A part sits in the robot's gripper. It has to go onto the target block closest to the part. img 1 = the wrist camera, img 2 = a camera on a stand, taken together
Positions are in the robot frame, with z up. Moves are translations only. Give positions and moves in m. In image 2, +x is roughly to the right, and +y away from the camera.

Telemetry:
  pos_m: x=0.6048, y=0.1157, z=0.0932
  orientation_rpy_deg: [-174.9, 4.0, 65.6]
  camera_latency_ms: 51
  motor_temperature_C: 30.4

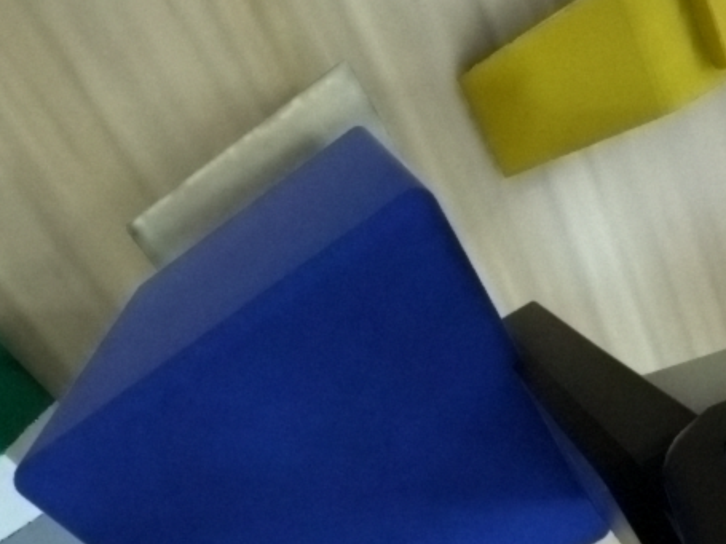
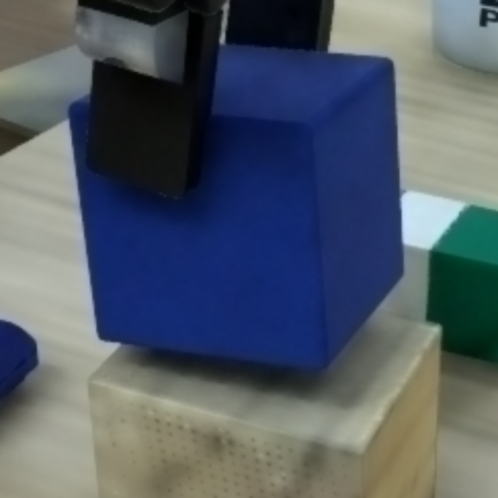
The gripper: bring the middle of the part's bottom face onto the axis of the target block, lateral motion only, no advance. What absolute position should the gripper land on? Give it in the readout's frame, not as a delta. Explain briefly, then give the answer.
Now at x=0.6048, y=0.1157, z=0.0932
Move by x=0.0034, y=-0.0055, z=0.0000
x: 0.6048 + 0.0034 = 0.6082
y: 0.1157 - 0.0055 = 0.1102
z: 0.0932 + 0.0000 = 0.0932
Answer: x=0.6082, y=0.1102, z=0.0932
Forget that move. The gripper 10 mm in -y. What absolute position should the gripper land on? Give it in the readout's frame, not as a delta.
x=0.6048, y=0.1057, z=0.0932
